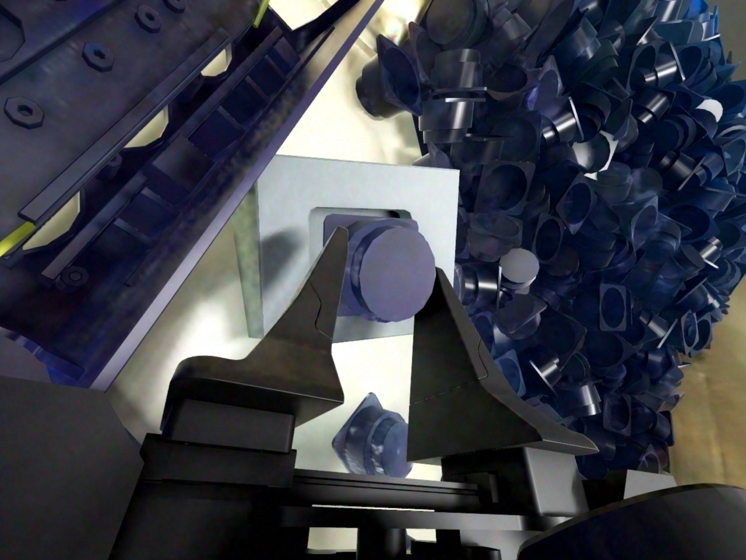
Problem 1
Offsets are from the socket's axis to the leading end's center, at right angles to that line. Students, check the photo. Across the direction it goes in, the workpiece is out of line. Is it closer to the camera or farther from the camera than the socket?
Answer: Farther
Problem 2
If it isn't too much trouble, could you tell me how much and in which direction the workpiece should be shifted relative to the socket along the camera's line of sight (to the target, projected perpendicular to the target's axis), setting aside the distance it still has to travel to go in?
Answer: 2 mm toward the camera
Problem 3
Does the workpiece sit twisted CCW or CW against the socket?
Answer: It sits twisted 2.2° CW.
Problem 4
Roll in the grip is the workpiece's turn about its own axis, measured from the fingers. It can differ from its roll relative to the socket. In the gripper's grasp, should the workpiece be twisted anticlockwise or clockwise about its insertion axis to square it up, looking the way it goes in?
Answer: Clockwise
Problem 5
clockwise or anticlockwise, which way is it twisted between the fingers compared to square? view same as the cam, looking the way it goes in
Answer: anticlockwise
